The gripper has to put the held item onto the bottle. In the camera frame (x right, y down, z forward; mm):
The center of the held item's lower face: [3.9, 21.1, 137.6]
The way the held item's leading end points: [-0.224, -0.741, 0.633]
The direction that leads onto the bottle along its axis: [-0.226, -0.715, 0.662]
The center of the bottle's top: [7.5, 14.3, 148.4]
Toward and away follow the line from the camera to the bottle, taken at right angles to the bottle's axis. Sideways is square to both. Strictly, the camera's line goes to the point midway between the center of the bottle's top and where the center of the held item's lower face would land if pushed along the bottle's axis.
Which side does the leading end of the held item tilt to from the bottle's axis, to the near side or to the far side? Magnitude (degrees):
2 degrees to the near side
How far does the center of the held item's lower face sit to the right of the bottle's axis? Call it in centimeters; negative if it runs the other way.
-0.55
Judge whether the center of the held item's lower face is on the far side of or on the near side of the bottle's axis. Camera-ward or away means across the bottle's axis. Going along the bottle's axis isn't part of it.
near side
